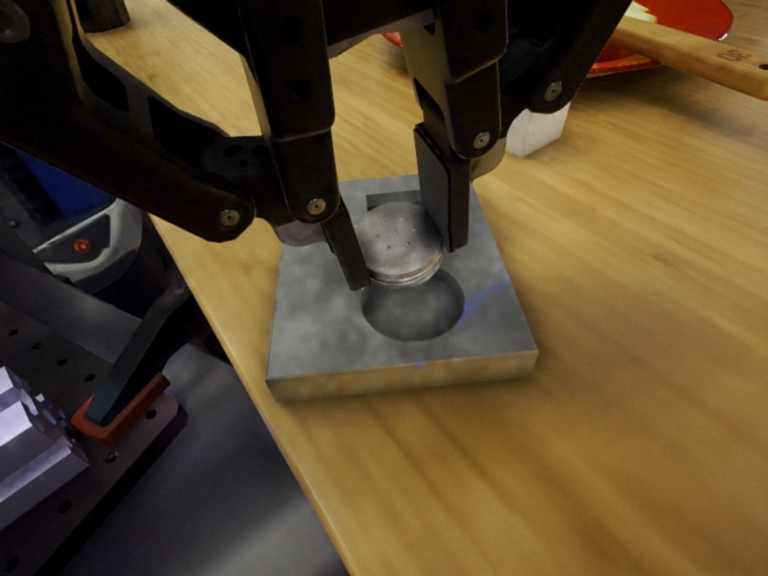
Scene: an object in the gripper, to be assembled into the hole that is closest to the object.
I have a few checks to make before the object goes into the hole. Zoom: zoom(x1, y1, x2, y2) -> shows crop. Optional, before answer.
zoom(260, 140, 510, 390)
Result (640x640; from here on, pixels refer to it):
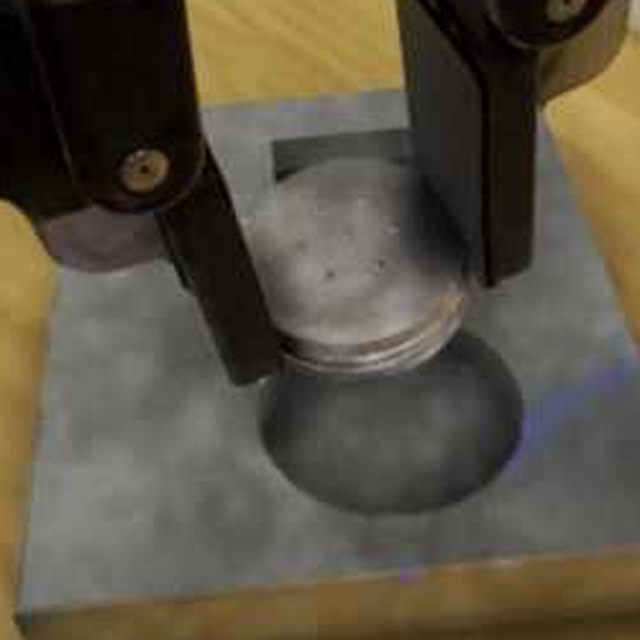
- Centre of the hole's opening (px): (389, 405)
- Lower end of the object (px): (355, 285)
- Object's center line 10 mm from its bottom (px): (347, 240)
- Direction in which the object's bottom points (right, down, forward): [0.13, 0.50, 0.86]
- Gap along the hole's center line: 12 mm
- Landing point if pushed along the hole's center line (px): (358, 349)
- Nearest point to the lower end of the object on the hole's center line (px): (388, 342)
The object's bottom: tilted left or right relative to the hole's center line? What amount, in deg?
Right, 4°
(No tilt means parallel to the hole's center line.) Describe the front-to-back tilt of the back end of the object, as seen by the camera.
Leaning toward the camera
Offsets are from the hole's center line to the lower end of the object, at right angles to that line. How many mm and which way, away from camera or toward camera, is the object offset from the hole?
11 mm away from the camera.
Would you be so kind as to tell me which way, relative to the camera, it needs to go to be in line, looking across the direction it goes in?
Toward the camera
